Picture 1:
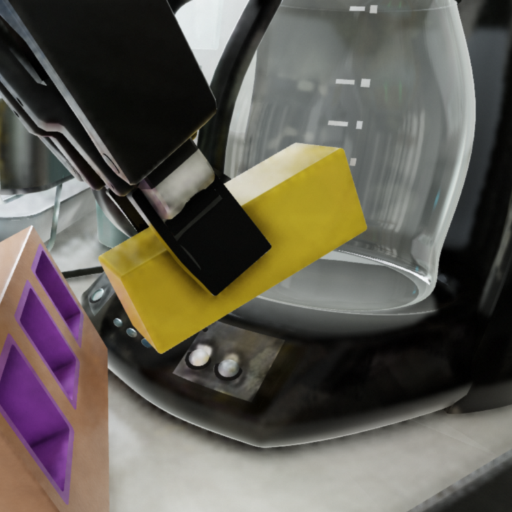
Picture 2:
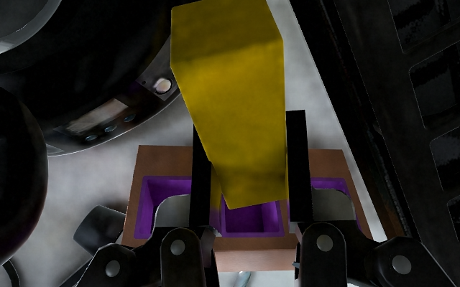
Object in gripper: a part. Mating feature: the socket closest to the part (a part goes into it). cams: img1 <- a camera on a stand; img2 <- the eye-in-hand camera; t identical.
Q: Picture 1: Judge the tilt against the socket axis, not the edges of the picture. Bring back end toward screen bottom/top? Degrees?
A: Toward screen bottom, 4°
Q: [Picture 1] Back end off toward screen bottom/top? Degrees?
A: Toward screen top, 4°
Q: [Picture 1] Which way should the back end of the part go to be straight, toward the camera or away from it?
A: Toward the camera, by 15°.
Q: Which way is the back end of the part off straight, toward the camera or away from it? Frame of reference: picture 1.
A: Away from the camera, by 15°.
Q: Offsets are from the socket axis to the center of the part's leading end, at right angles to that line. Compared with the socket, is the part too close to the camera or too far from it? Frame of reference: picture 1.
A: Too far
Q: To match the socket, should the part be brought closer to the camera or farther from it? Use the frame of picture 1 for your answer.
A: Closer
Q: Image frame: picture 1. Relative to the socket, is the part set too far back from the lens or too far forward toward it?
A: Too far back from the lens, 3.4 mm.
